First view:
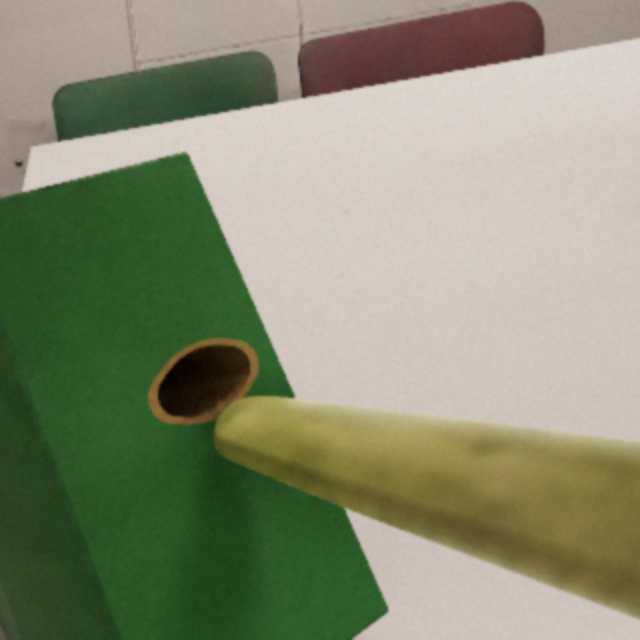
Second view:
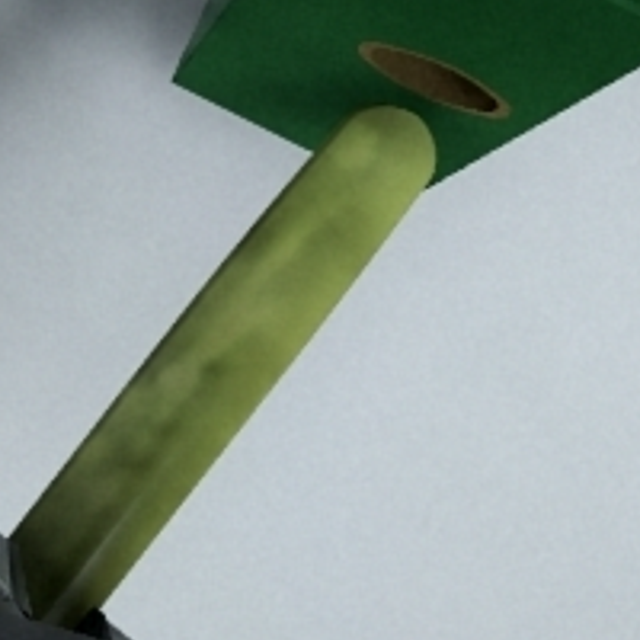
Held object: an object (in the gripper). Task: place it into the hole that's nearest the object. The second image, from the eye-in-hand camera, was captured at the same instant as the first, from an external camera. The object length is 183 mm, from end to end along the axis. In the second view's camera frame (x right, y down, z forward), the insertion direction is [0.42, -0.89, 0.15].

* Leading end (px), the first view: x=244, y=424
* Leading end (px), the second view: x=408, y=121
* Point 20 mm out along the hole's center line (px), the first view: x=312, y=357
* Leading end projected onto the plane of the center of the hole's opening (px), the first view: x=231, y=425
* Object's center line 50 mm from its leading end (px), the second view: x=154, y=445
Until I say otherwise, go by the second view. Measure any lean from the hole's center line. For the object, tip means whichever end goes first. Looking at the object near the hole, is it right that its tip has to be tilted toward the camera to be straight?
No
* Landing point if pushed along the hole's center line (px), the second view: x=417, y=100
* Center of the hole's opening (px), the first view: x=205, y=380
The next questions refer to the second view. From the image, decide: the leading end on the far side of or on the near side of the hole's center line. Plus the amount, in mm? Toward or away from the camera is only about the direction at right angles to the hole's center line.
Far side, 7 mm
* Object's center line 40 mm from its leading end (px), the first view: x=523, y=490
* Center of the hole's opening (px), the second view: x=433, y=80
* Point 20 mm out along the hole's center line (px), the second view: x=367, y=231
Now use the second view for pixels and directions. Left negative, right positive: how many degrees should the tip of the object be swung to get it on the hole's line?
-14°
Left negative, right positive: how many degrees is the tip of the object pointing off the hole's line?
14°
